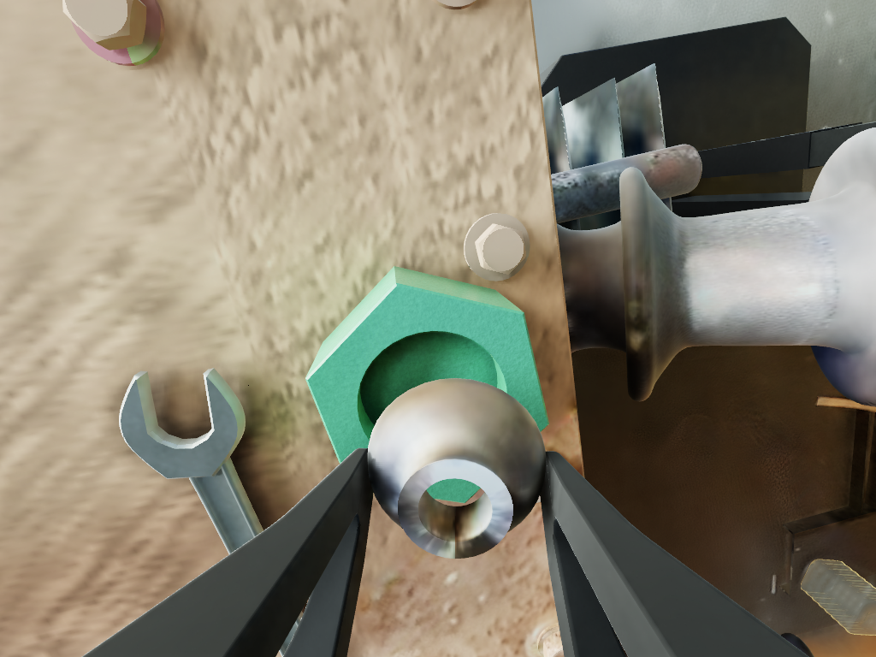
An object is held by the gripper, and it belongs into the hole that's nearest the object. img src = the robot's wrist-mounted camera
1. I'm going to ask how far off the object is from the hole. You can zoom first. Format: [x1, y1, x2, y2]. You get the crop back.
[310, 250, 630, 570]
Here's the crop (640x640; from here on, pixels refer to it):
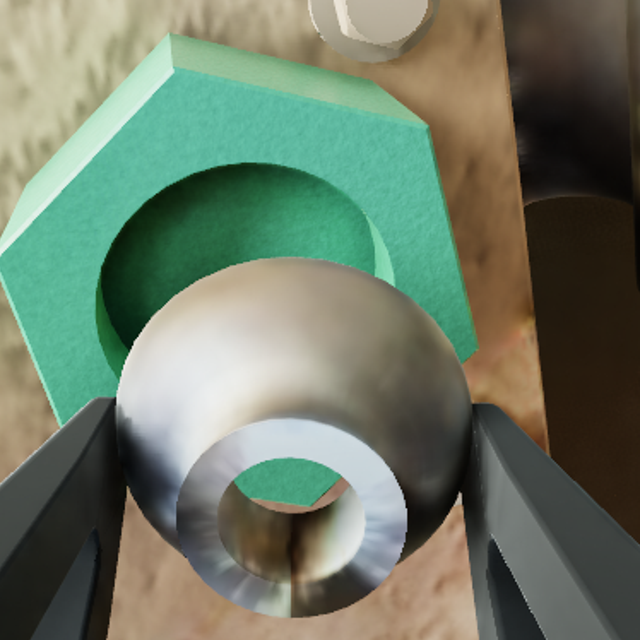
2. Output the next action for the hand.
Swing the object's back end 8.7° to the right and 2.6° away from the viewer, pivoting on its leading end. Shift the object 2.5 mm to the left and 3.6 mm toward the viewer. Then push it straight in.
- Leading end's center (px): (292, 412)
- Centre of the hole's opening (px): (247, 307)
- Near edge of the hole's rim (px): (212, 167)
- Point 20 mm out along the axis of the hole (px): (263, 376)
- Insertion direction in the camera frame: [-0.11, -0.27, 0.96]
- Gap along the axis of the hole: 23.7 mm
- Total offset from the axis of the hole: 4.4 mm
